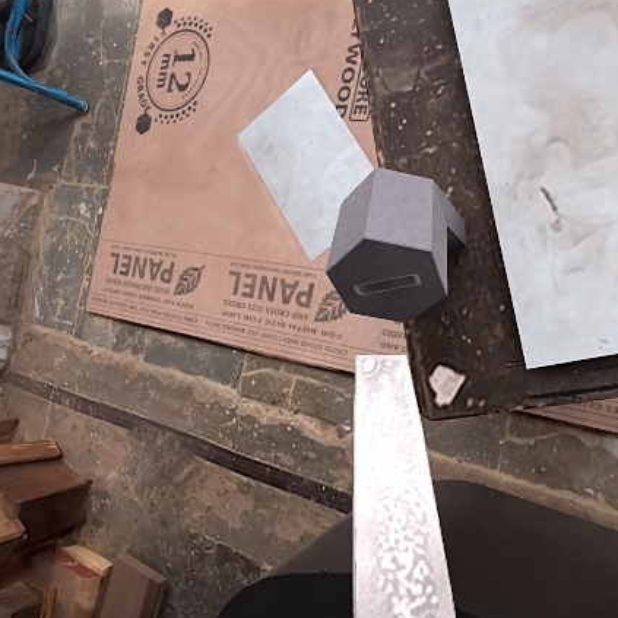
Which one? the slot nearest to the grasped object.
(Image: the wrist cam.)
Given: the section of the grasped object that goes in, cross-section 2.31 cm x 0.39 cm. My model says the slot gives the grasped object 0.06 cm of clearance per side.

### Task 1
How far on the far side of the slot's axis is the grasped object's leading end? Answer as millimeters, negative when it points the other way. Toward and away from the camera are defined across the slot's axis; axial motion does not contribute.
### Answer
6.4

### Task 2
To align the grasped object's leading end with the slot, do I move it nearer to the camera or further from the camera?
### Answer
nearer

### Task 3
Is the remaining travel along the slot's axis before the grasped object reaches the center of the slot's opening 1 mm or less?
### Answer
no

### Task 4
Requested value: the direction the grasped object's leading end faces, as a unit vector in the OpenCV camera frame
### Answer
[-0.10, -0.79, 0.61]

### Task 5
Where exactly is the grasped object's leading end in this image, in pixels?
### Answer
(381, 357)

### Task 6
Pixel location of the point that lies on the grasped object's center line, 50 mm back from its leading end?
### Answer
(393, 491)

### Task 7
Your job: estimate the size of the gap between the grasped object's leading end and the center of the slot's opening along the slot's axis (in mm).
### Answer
31.8 mm

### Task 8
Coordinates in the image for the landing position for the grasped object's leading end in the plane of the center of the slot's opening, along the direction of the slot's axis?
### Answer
(387, 295)

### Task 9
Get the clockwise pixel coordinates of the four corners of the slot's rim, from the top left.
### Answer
(357, 285), (413, 275), (417, 284), (361, 294)

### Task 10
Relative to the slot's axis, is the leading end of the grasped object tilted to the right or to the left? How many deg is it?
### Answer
left, 10°

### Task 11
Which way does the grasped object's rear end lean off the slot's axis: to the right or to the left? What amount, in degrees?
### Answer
right, 10°

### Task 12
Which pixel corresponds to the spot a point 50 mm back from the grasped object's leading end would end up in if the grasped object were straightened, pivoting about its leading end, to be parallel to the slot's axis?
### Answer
(366, 490)

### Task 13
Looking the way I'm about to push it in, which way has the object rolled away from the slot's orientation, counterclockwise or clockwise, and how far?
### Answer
Clockwise, 27°.

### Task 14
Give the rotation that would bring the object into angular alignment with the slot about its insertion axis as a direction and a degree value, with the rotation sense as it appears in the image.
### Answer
anticlockwise 27 deg

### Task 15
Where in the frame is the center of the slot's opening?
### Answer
(386, 284)

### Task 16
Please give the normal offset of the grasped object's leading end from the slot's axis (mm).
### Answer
6.5 mm
